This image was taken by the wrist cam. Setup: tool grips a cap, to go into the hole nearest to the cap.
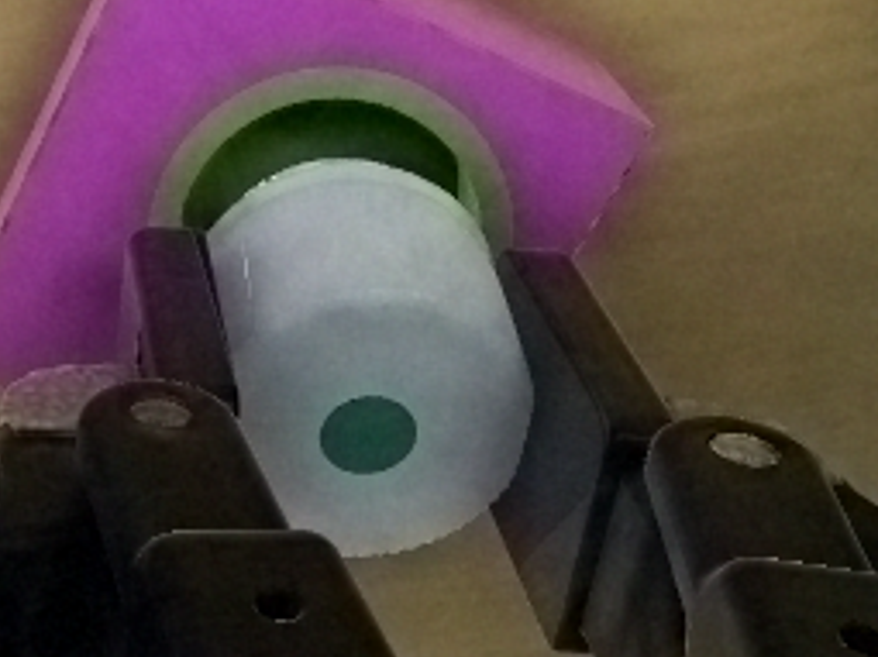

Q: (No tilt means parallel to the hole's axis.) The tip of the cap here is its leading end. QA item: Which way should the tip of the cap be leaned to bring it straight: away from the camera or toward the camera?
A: The tip should be leaned 11° away from the camera.
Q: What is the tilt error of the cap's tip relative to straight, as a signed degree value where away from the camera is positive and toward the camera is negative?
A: -11°
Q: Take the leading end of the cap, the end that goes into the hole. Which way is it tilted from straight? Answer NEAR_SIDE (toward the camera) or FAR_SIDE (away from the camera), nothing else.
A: NEAR_SIDE
